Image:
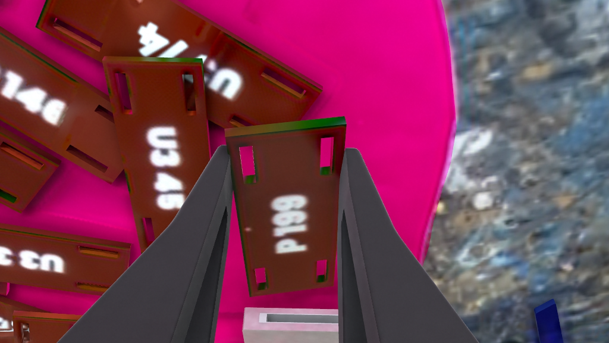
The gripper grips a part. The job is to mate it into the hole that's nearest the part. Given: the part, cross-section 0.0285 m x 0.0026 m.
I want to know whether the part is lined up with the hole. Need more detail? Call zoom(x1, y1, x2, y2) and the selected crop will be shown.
zoom(120, 3, 460, 343)
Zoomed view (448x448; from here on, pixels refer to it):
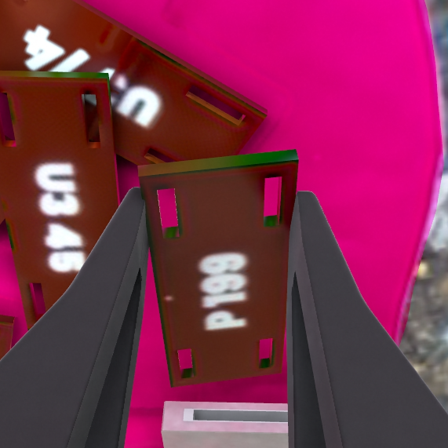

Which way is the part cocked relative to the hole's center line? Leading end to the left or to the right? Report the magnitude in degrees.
Left, 0.2 degrees

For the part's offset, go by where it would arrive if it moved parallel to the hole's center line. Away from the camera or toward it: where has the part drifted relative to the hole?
Toward it

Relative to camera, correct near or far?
Far

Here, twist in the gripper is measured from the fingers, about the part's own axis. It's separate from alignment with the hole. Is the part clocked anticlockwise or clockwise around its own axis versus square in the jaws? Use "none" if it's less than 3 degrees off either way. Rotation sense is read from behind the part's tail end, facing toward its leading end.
Anticlockwise

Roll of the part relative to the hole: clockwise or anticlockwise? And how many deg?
Anticlockwise, 9.8 degrees

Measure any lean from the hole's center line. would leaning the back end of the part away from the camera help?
yes

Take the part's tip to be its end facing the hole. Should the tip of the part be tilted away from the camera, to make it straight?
No

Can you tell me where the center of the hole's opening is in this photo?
(245, 415)

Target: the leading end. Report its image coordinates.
(225, 375)

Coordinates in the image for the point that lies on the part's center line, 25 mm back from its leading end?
(224, 324)

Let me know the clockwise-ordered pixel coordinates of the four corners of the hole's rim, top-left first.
(193, 409), (297, 411), (297, 422), (192, 420)

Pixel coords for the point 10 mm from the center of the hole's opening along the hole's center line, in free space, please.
(244, 397)

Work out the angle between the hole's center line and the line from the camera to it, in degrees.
28.6 degrees

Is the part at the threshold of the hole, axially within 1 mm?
No

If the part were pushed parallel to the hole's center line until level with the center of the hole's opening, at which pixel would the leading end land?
(227, 422)

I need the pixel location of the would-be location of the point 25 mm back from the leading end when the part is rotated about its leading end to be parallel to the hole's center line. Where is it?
(223, 318)
